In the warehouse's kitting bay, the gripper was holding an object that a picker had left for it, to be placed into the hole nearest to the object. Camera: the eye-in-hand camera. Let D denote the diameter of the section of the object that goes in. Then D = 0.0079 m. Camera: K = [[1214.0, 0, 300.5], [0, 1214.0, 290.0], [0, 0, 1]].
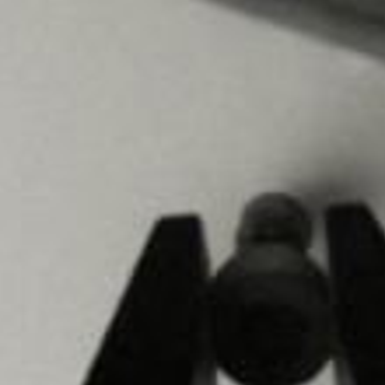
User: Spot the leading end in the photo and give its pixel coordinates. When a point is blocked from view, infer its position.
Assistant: (268, 240)

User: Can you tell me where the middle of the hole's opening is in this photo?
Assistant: (276, 230)

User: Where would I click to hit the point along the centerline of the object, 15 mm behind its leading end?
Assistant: (270, 284)

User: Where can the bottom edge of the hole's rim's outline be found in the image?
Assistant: (276, 266)

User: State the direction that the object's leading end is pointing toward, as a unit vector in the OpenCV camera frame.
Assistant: [-0.03, -0.34, 0.94]

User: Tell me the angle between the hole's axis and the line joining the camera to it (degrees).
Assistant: 27.9°

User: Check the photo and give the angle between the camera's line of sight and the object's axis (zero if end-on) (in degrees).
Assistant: 17.6°

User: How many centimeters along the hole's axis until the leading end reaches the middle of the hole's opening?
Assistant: 0.35 cm

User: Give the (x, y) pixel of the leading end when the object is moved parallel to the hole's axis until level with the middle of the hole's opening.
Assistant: (279, 231)

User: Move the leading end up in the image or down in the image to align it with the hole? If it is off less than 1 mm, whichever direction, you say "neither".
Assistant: neither

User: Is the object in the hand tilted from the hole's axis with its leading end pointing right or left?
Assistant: Left

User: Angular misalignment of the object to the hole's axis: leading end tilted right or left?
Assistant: Left

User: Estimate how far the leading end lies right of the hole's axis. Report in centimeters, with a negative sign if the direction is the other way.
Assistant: 0.04

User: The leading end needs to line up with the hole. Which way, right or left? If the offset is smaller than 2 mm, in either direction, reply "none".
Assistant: none
